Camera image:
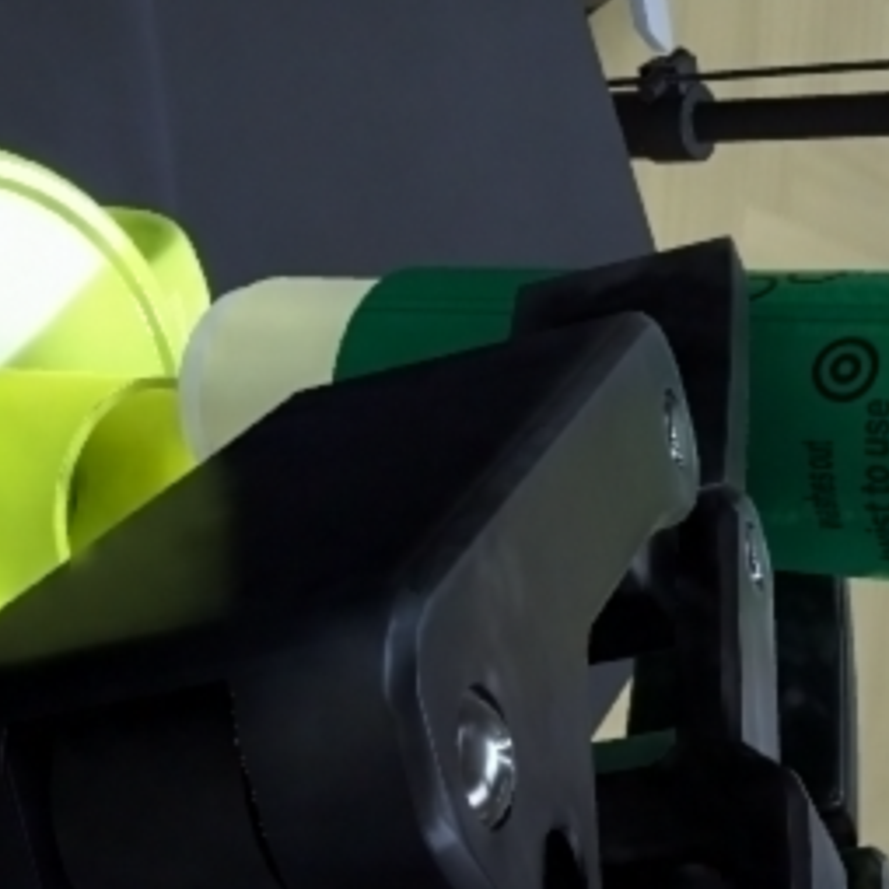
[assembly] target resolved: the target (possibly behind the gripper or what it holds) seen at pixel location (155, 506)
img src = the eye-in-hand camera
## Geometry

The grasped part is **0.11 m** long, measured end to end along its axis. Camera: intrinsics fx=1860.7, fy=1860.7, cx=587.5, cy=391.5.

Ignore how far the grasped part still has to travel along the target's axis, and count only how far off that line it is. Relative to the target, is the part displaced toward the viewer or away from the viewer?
Away from the viewer
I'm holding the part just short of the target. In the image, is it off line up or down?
up
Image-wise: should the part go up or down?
Down
